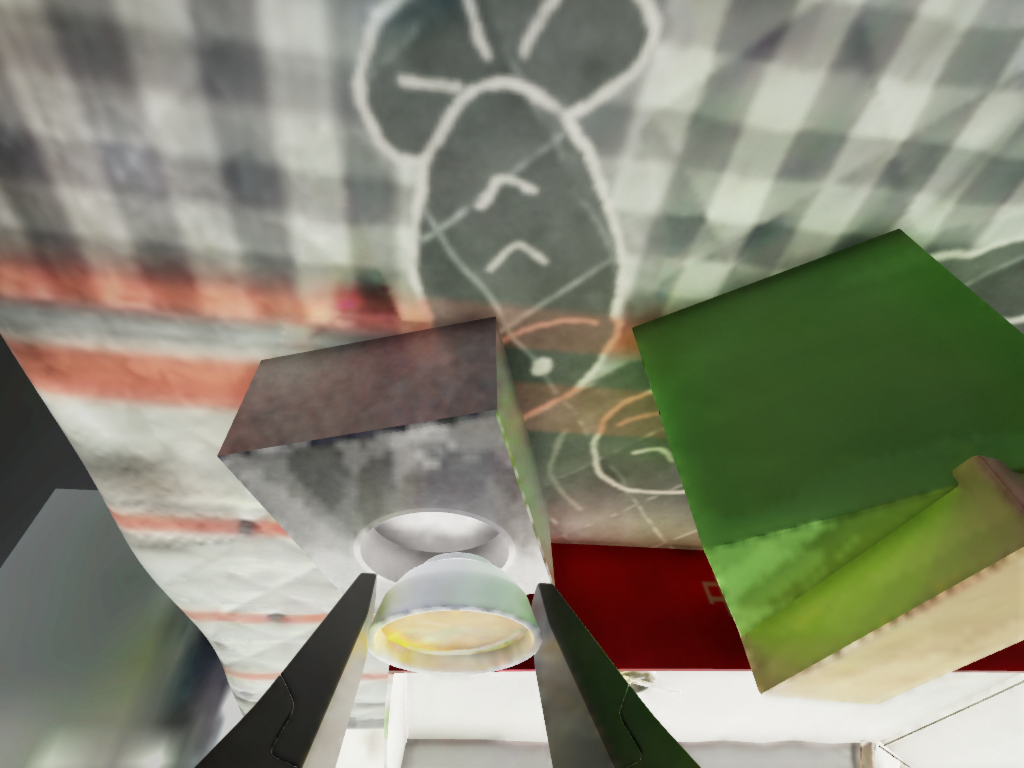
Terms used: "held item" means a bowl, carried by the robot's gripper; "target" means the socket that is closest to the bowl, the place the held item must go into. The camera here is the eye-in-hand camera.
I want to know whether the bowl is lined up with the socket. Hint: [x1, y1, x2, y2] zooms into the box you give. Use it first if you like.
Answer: [240, 418, 590, 768]
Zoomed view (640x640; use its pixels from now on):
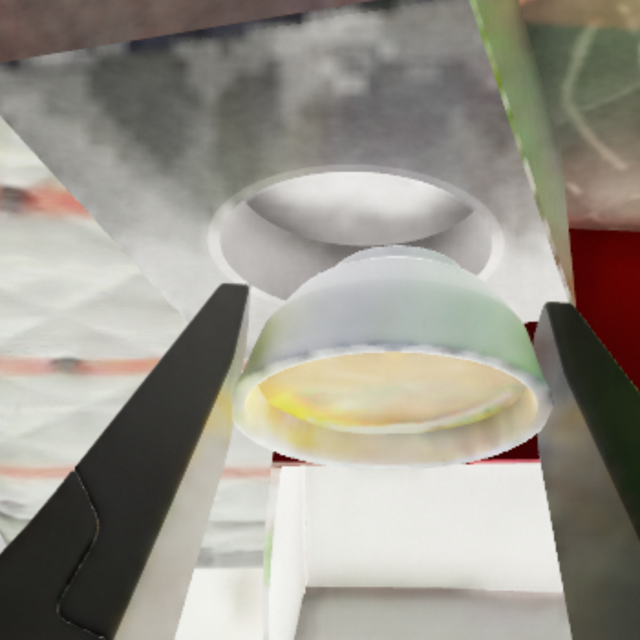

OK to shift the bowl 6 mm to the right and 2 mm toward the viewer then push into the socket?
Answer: No. That move goes the wrong way. Shift the bowl 6 mm to the left and 2 mm toward the viewer. Then guide it straight in.
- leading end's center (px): (398, 277)
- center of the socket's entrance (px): (357, 248)
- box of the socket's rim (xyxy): [220, 171, 492, 312]
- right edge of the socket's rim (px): (491, 252)
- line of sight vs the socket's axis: 60.5°
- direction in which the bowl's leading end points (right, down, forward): [-0.03, -0.70, 0.72]
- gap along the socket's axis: 3 mm
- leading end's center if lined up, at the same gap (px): (356, 269)
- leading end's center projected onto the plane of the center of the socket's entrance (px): (399, 256)
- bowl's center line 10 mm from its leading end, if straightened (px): (395, 346)
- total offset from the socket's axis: 6 mm
